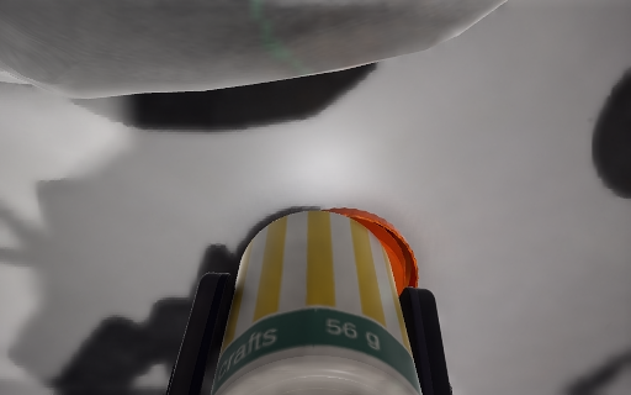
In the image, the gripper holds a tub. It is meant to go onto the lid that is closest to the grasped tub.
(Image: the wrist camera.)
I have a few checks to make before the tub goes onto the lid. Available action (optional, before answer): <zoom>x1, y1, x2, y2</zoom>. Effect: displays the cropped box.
<zoom>100, 25, 470, 395</zoom>
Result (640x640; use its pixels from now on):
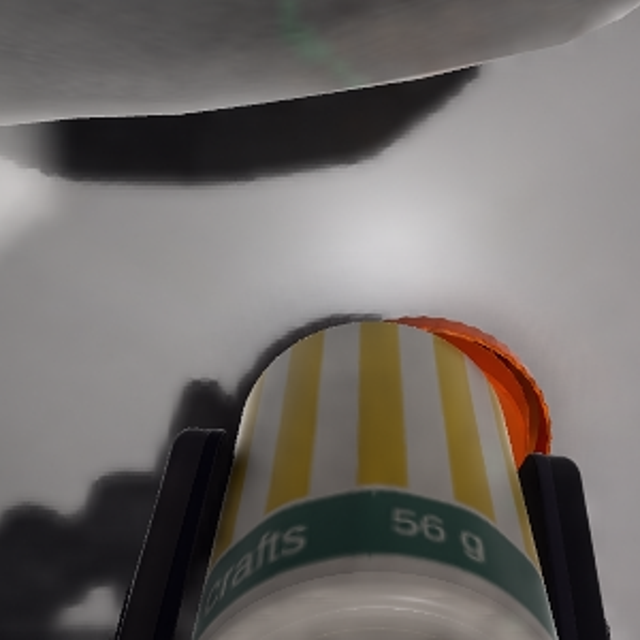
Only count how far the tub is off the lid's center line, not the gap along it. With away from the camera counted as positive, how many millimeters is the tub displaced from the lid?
-7.7 mm
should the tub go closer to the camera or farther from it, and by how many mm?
farther from the camera, 7.7 mm
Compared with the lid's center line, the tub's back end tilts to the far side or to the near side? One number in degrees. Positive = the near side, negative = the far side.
7
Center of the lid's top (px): [416, 453]
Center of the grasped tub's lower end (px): [372, 446]
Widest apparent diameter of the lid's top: 223 px
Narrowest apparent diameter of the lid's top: 181 px
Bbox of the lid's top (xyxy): [305, 355, 527, 538]
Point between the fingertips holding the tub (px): [376, 458]
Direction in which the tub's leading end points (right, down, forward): [0.00, -0.29, 0.96]
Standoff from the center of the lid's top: 7.2 mm
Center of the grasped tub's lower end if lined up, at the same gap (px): [420, 478]
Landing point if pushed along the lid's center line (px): [372, 422]
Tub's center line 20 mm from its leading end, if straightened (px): [375, 532]
